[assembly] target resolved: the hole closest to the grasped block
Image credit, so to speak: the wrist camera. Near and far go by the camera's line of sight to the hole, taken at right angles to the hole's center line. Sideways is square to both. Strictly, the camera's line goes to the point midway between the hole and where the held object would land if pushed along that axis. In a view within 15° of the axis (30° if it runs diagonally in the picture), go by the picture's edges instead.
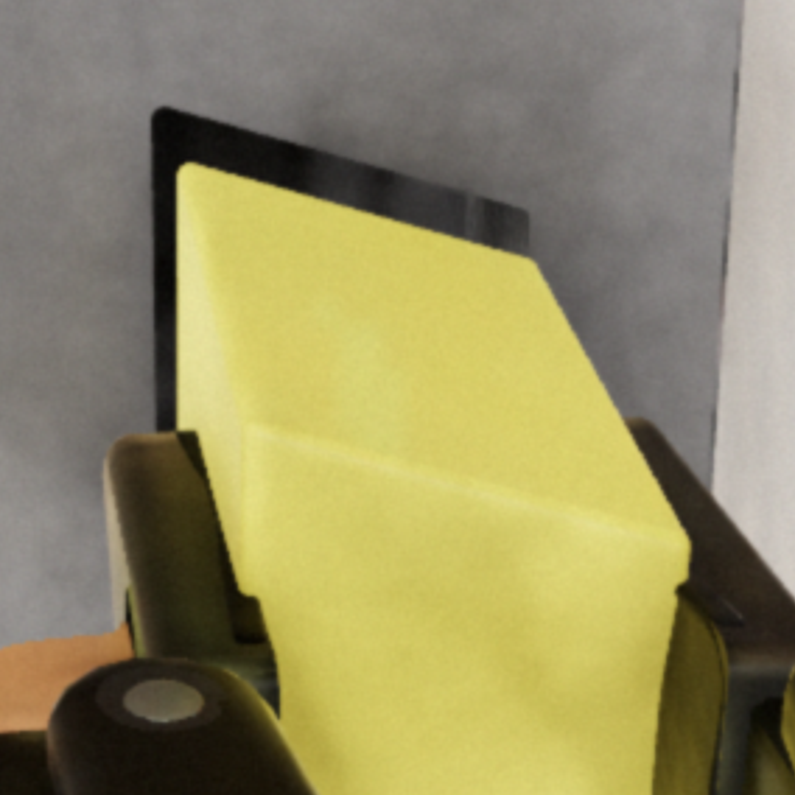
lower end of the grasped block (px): [350, 441]
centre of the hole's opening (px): [338, 404]
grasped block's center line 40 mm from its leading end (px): [454, 757]
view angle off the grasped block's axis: 31 degrees
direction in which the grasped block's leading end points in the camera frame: [0.00, -0.40, 0.91]

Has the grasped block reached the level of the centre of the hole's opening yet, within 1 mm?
no
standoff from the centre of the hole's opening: 8.1 mm
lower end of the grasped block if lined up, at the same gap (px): [354, 445]

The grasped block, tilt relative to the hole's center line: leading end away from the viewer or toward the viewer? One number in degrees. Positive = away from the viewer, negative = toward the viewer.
-5

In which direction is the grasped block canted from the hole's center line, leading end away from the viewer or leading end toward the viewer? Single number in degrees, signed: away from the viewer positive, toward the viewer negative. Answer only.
-5
